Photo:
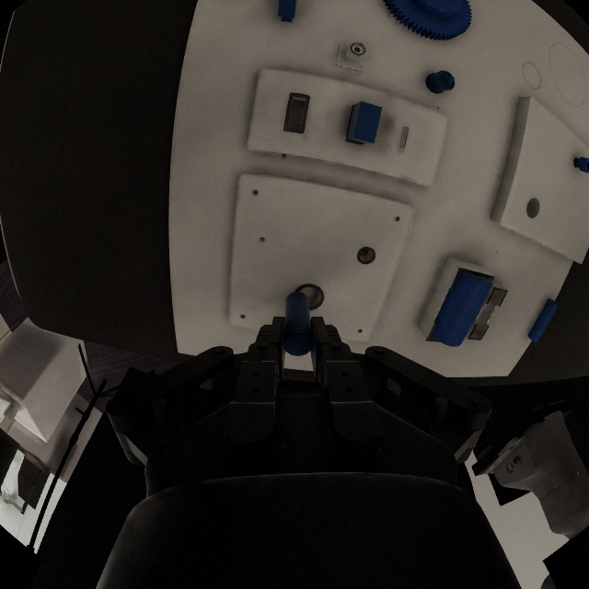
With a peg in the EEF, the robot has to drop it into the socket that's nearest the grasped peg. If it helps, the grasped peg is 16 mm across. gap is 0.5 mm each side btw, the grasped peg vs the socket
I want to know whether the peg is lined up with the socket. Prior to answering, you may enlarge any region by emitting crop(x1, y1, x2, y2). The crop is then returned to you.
crop(240, 270, 360, 390)
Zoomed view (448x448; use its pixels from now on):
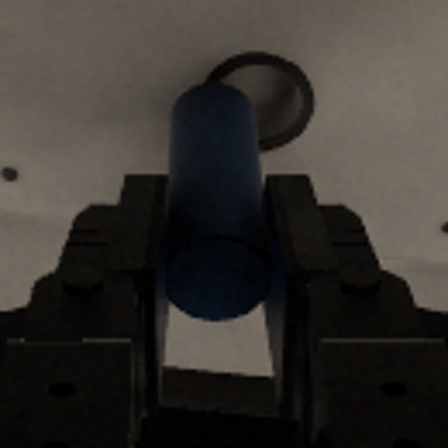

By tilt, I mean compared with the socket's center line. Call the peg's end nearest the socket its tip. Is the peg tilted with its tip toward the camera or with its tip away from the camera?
It's tilted 4° with its tip away from the camera.

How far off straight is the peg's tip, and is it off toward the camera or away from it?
4°, away from the camera

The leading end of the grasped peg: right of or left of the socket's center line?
Left

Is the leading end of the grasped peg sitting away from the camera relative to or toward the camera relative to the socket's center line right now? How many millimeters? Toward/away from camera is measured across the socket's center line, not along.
Away, 1.7 mm

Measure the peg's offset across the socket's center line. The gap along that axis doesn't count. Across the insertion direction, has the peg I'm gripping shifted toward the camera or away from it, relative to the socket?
It has shifted away from the camera.

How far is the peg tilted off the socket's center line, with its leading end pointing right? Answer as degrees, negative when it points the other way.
0

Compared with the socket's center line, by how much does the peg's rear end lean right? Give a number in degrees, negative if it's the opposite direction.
0

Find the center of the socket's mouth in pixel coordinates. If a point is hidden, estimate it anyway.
(256, 104)

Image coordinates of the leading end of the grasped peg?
(212, 119)

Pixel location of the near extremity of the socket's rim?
(254, 64)

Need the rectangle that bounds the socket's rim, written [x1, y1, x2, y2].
[210, 64, 302, 142]

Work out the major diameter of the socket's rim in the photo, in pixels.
92 px

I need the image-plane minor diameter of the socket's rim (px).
77 px

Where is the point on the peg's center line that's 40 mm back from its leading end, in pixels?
(216, 242)

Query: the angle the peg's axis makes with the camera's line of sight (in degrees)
28°

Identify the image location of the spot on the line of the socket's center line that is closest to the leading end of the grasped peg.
(257, 108)

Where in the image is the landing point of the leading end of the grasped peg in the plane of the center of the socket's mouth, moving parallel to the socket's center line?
(212, 115)
